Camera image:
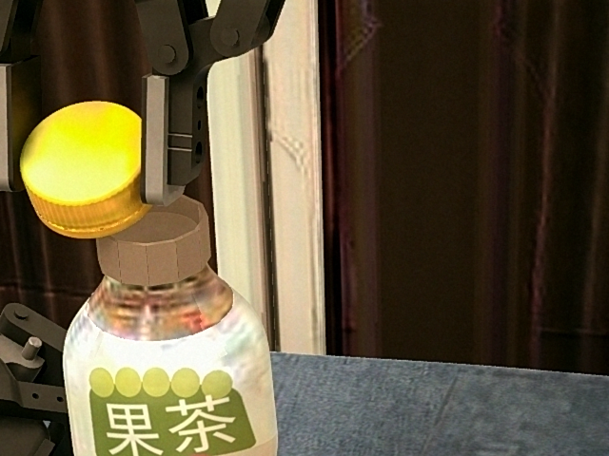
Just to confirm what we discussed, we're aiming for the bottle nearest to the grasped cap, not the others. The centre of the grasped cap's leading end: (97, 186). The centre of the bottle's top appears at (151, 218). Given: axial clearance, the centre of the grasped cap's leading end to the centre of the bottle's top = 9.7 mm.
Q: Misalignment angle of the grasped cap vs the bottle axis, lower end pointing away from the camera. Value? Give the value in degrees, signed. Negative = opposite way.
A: 24

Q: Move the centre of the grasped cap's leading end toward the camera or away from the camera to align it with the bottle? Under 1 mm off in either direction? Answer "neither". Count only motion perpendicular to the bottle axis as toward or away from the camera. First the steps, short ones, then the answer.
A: Lower end at (97, 186), bottle at (151, 218)
Gap along the axis ≈ 9.7 mm
Pushed straight on, it lands at (100, 215)
Its miss has a component of 7.7 px away from the camera
Scale that way ≈ 1.56 px/mm
Offset = 7.7 / 1.56 = 4.9 mm
So: toward

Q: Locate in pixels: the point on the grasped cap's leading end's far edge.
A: (89, 137)

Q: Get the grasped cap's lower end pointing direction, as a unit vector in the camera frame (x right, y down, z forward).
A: [0.14, 0.59, 0.79]
